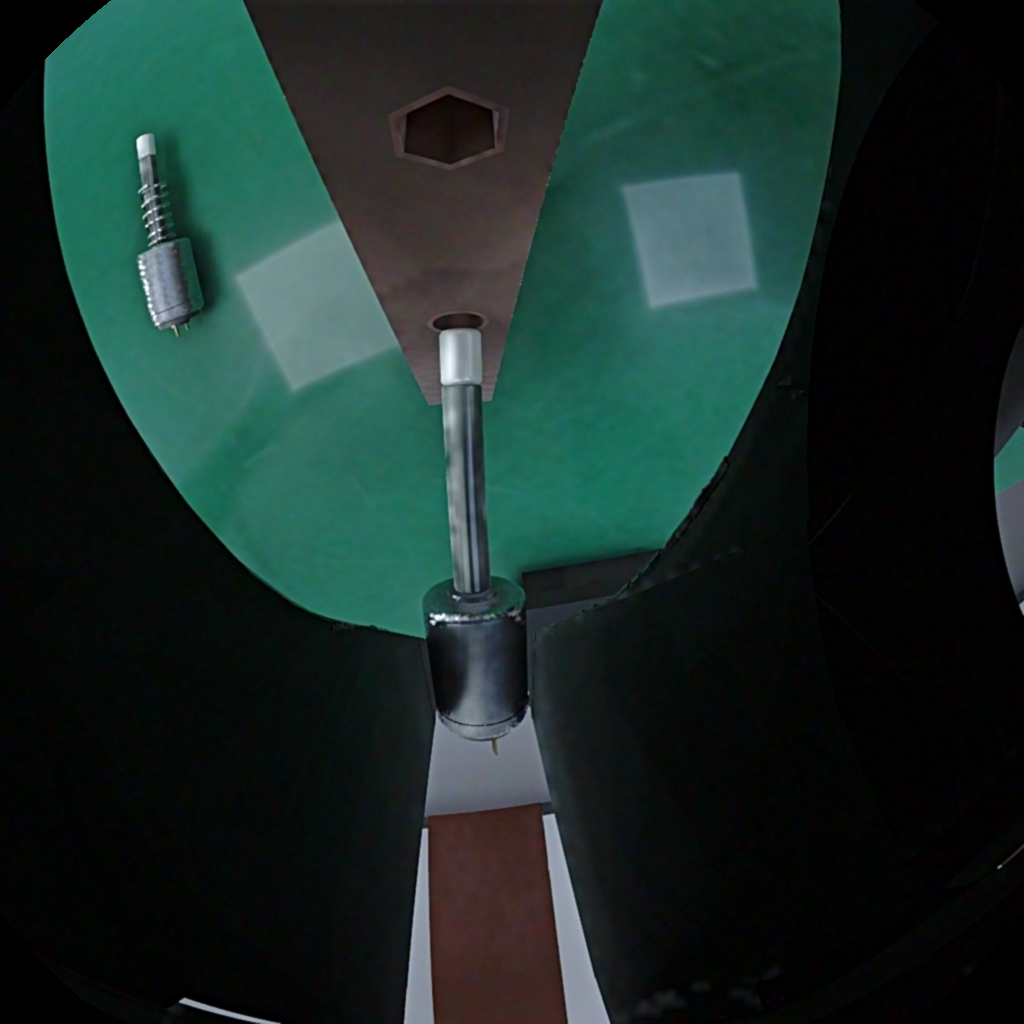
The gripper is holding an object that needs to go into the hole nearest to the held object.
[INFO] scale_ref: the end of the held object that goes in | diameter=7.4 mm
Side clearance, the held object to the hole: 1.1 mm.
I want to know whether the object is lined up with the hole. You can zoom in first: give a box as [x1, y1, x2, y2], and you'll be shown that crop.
[320, 260, 570, 510]
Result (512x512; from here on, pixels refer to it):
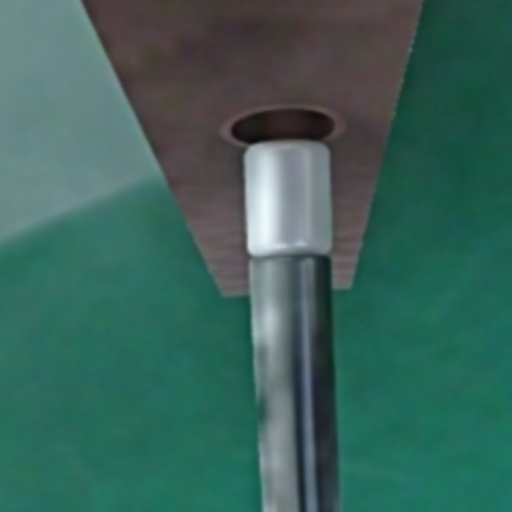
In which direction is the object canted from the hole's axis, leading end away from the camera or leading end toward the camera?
Toward
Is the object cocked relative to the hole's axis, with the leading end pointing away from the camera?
No
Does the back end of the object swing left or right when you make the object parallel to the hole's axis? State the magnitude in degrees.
Right, 1 degree
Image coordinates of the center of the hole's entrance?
(283, 128)
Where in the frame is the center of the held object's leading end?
(286, 144)
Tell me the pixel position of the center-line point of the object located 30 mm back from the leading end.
(300, 477)
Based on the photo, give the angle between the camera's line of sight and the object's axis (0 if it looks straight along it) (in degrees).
81 degrees
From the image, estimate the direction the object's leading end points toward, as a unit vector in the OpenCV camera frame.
[-0.03, -0.97, -0.25]
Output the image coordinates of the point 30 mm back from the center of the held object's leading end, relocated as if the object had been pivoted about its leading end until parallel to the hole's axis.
(306, 484)
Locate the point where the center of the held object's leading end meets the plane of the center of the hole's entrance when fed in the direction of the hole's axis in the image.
(285, 116)
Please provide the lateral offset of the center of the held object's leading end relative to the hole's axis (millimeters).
3 mm
